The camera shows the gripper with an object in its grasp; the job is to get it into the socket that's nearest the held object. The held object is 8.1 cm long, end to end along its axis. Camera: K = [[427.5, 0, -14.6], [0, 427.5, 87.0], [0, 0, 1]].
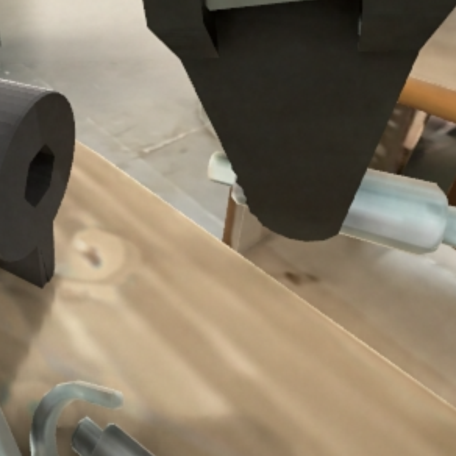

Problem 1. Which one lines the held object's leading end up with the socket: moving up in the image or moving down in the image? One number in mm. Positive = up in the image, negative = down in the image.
-9.2

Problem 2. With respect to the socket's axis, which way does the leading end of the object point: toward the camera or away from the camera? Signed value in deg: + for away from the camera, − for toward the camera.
1

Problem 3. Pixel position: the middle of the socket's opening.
(40, 175)

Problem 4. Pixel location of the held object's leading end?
(209, 165)

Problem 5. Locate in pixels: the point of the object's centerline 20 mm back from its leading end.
(395, 211)

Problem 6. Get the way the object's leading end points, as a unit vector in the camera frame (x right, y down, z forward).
[-0.81, -0.17, 0.56]

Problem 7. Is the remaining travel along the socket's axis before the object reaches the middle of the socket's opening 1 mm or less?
No

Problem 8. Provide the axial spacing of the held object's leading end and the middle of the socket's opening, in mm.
25.4 mm

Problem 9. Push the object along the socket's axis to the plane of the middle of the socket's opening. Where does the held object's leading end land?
(50, 124)
